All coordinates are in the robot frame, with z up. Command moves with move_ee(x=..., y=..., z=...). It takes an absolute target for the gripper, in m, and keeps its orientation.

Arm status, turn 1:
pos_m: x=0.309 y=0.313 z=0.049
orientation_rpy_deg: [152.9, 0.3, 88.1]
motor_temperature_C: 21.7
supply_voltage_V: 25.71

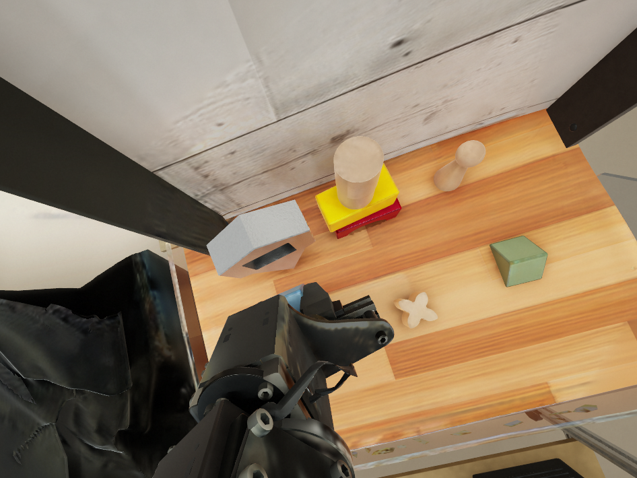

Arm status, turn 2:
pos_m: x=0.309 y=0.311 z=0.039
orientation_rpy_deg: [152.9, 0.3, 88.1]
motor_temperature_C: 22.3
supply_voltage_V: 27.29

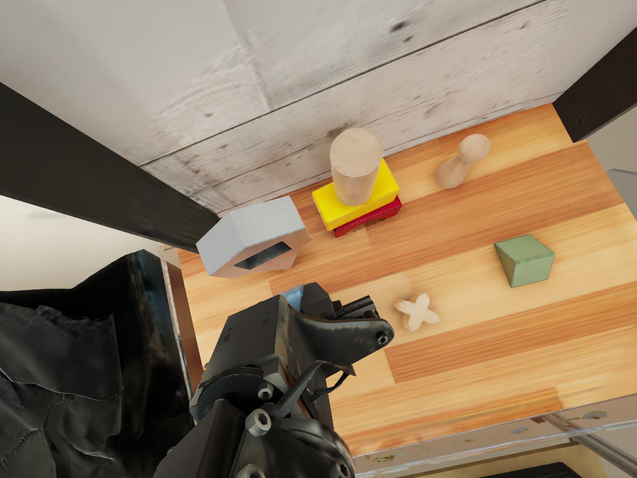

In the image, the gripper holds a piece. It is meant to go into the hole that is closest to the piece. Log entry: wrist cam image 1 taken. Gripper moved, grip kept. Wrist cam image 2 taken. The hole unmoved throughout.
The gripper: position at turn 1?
x=0.309 y=0.313 z=0.049
